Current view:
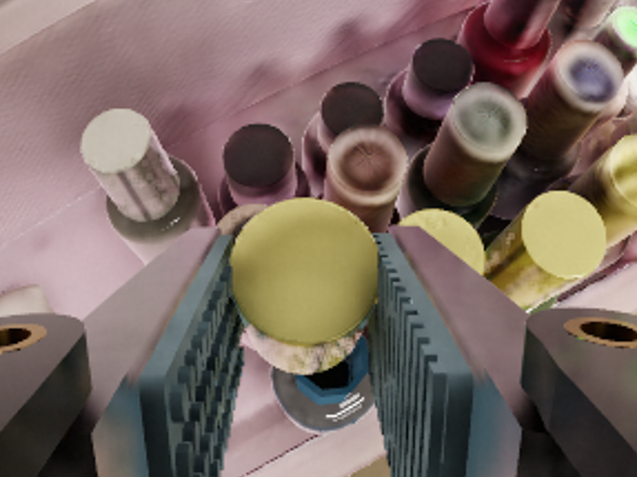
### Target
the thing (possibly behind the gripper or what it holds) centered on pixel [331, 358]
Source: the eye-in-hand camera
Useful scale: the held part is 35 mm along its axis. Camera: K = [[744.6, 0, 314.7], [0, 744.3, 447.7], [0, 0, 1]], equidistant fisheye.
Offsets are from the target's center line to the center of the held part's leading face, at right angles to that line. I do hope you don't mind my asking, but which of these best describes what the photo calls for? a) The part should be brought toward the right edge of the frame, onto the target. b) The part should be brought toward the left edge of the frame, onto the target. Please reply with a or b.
a
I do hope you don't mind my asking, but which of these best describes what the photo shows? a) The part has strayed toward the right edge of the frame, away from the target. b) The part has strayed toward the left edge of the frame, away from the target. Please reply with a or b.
b
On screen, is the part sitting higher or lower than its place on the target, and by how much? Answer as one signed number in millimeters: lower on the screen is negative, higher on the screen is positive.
+5.4 mm
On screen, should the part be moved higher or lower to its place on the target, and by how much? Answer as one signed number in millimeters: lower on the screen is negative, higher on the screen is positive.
-5.4 mm
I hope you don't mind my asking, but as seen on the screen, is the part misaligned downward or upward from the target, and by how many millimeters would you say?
Upward, 5.4 mm
